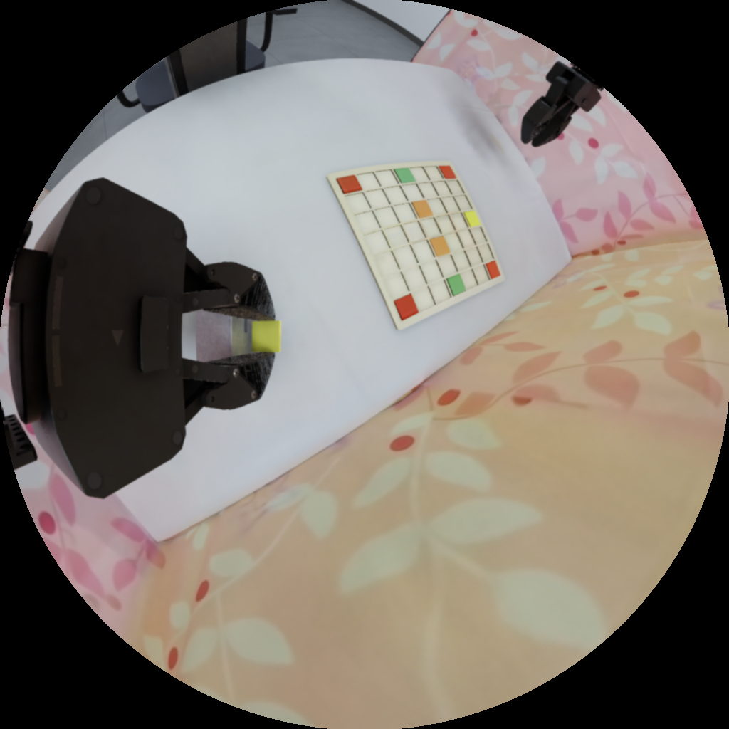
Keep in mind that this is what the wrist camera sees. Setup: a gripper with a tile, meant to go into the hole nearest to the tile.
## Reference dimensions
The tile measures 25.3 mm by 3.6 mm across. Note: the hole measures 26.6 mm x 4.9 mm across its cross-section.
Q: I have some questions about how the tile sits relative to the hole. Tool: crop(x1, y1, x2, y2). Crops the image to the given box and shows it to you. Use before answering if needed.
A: crop(190, 290, 330, 430)
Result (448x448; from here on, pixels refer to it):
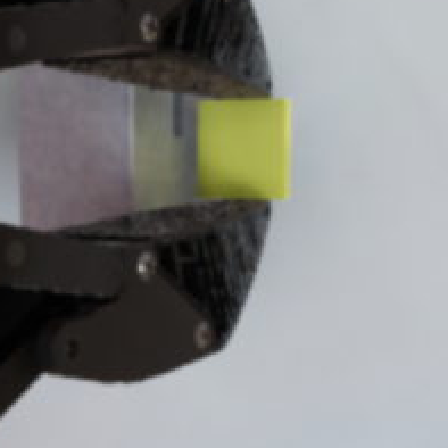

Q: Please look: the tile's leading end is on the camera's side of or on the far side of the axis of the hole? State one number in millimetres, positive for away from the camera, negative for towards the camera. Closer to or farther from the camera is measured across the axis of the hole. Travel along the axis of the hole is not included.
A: 4.3

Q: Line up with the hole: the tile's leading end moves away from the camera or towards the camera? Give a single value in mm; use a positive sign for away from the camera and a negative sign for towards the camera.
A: -4.3

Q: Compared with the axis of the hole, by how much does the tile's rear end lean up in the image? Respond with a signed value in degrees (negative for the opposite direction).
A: -1
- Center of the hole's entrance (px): (178, 85)
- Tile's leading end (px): (201, 149)
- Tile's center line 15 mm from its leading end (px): (251, 149)
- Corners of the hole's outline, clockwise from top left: (175, 33), (184, 35), (182, 137), (173, 137)
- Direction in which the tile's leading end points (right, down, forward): [-1.00, -0.03, 0.08]
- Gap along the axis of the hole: 4.0 mm
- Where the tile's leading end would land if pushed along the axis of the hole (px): (188, 149)
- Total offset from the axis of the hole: 17.4 mm
